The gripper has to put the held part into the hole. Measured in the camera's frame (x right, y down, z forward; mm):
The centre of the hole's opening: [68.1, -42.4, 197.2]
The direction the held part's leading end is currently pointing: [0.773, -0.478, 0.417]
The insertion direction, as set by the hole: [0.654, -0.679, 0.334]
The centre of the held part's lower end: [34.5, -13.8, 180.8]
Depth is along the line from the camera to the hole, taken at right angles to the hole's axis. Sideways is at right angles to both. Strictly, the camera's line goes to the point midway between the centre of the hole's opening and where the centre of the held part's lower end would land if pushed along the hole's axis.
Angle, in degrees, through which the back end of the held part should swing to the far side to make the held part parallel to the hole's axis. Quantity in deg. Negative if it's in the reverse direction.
7

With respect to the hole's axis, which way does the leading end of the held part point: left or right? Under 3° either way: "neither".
right

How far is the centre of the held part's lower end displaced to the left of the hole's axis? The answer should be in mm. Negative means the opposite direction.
4.2

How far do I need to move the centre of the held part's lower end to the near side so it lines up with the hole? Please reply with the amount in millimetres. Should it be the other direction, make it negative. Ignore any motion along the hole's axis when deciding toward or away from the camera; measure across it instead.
-1.2
